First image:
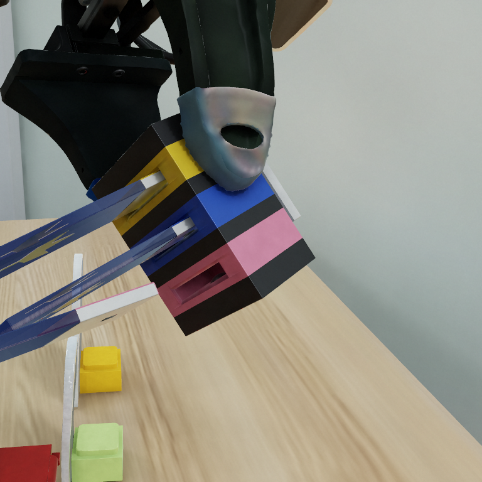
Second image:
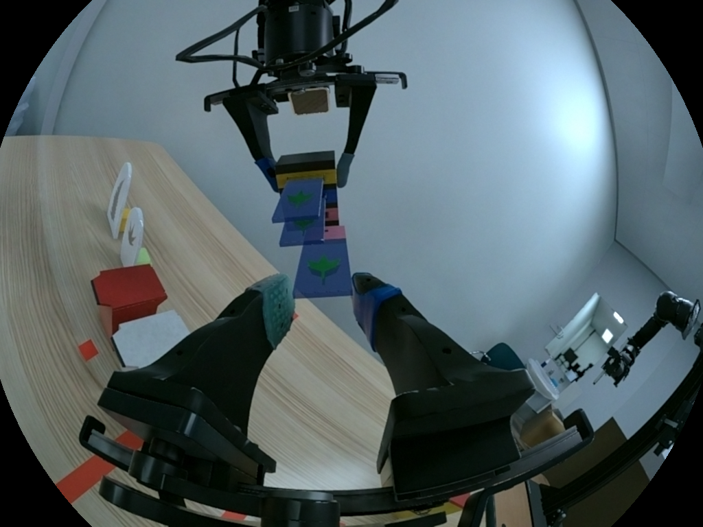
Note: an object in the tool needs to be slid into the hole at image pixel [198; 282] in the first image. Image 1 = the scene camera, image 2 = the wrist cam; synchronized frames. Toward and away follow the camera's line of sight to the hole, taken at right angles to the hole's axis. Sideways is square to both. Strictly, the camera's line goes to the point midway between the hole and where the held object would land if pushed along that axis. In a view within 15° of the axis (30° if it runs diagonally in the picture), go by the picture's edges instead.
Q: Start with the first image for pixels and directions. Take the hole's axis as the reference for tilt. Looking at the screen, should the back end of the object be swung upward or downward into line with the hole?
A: downward
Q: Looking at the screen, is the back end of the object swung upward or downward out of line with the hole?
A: upward
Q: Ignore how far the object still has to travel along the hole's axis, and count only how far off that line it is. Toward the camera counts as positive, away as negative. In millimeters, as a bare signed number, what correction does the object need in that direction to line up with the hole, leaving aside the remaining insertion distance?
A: -13
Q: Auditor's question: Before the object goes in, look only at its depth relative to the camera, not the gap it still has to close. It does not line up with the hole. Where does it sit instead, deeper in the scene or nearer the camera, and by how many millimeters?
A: Nearer the camera, 13 mm
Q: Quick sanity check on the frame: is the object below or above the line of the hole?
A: Above
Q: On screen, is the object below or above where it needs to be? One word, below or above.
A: above
